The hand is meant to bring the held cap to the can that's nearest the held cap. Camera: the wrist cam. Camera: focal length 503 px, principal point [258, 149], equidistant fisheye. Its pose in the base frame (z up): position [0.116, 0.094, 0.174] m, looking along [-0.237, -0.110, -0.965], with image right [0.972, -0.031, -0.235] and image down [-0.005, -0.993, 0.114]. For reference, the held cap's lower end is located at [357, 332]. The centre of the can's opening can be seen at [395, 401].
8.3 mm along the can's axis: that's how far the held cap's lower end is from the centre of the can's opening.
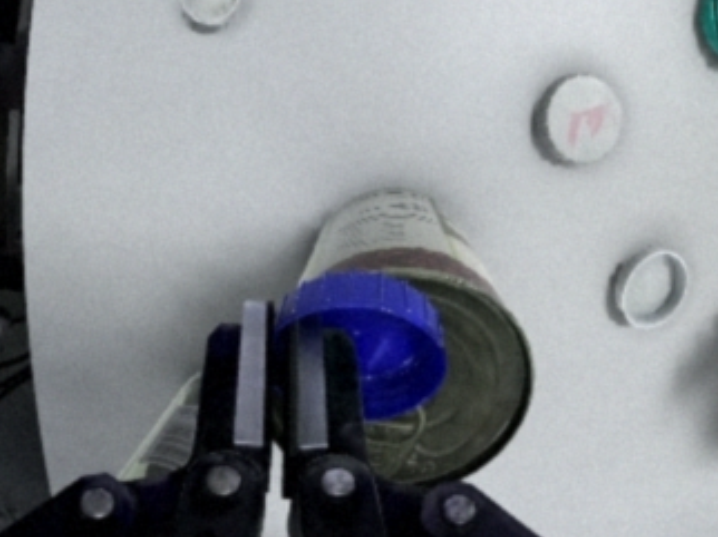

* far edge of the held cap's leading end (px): [357, 383]
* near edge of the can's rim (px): [402, 274]
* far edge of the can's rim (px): [386, 495]
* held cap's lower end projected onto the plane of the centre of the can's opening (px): [358, 317]
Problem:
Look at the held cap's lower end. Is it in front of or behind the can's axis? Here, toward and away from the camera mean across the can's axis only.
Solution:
in front
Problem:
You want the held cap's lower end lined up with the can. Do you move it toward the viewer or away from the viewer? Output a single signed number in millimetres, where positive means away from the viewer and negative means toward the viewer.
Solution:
+25.2
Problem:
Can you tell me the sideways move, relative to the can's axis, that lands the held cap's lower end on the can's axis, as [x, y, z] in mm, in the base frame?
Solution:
[10.9, -25.0, 0.0]
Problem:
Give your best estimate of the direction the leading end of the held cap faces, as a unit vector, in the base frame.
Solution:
[0.01, 0.33, -0.95]
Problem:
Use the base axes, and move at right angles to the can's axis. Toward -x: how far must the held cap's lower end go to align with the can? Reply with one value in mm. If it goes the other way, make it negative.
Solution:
-10.9
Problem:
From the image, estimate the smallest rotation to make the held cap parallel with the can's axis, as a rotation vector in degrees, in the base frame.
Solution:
[-19, 0, 0]
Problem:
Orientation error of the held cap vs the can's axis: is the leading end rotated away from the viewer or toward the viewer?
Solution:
toward
